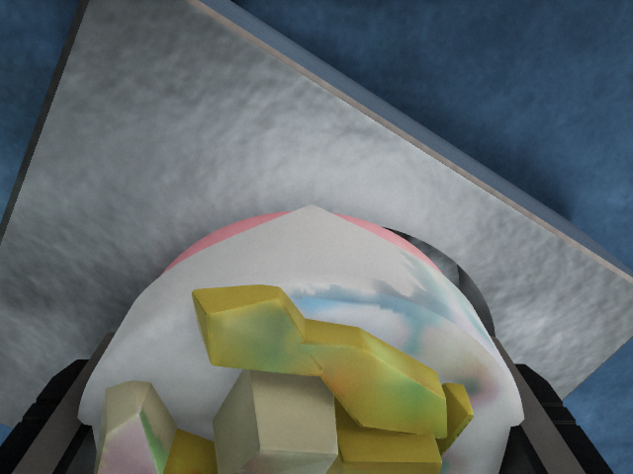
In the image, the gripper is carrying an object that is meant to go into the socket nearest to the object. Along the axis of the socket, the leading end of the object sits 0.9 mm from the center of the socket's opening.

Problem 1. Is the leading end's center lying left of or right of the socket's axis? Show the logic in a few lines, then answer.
Leading end at (303, 354), socket at (332, 370)
Gap along the axis ≈ 0.9 mm
Pushed straight in, it lands at (303, 351)
Its miss has a component of 28.0 px left
Scale that way ≈ 4.62 px/mm
Offset = 28.0 / 4.62 = 6.1 mm
Answer: left
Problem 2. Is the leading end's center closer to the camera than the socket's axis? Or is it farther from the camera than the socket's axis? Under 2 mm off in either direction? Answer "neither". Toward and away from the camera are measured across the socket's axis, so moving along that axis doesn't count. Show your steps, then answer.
Leading end at (303, 354), socket at (332, 370)
Gap along the axis ≈ 0.9 mm
Pushed straight in, it lands at (303, 351)
Its miss has a component of 19.9 px closer to the camera
Scale that way ≈ 3.6 px/mm
Offset = 19.9 / 3.6 = 5.5 mm
Answer: closer
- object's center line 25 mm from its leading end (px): (303, 454)
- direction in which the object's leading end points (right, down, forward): [-0.02, -0.43, 0.90]
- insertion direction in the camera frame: [-0.03, -0.44, 0.90]
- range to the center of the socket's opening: 10.7 cm
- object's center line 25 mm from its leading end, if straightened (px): (303, 455)
